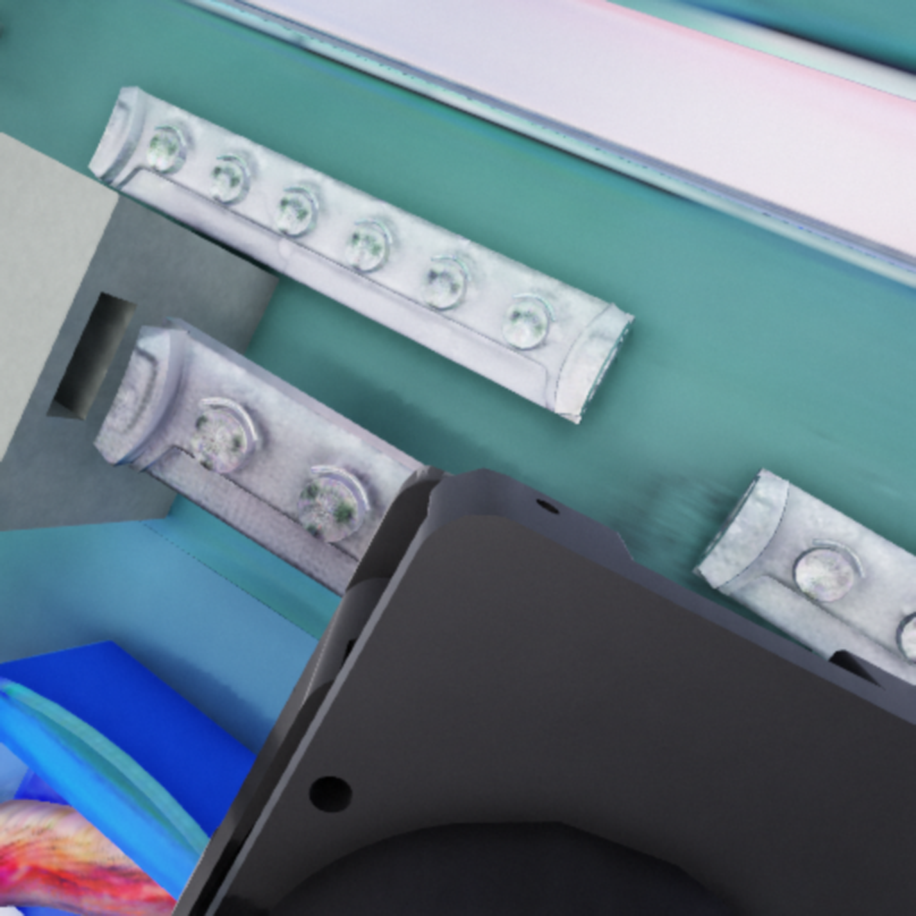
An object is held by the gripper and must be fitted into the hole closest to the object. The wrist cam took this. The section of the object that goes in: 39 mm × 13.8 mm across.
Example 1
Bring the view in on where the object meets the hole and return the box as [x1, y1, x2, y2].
[0, 80, 570, 650]
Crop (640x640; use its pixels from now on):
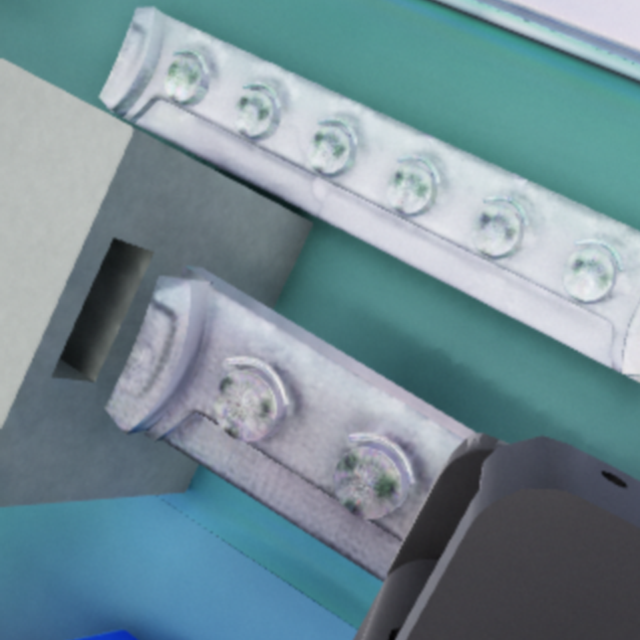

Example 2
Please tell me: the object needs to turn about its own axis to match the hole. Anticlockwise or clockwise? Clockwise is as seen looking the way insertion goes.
clockwise

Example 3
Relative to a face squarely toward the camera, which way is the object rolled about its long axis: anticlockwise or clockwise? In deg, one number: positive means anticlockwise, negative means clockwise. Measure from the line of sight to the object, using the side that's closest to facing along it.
22.2

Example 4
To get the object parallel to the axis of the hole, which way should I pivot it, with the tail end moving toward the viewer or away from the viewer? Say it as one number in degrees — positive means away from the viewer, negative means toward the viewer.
-7.8

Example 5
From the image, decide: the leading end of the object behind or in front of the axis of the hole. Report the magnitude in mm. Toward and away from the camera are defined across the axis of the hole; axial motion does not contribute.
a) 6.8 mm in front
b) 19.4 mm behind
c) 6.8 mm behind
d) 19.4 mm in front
d

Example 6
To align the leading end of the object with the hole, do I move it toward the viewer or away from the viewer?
away
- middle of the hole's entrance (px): (103, 313)
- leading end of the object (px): (151, 342)
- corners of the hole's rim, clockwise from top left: (113, 237), (154, 251), (95, 382), (50, 377)
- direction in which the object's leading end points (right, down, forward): [-0.85, -0.51, 0.13]
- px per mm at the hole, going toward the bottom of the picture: 3.8
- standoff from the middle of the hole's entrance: 33.3 mm
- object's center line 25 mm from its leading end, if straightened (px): (233, 392)
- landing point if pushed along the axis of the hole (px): (51, 280)
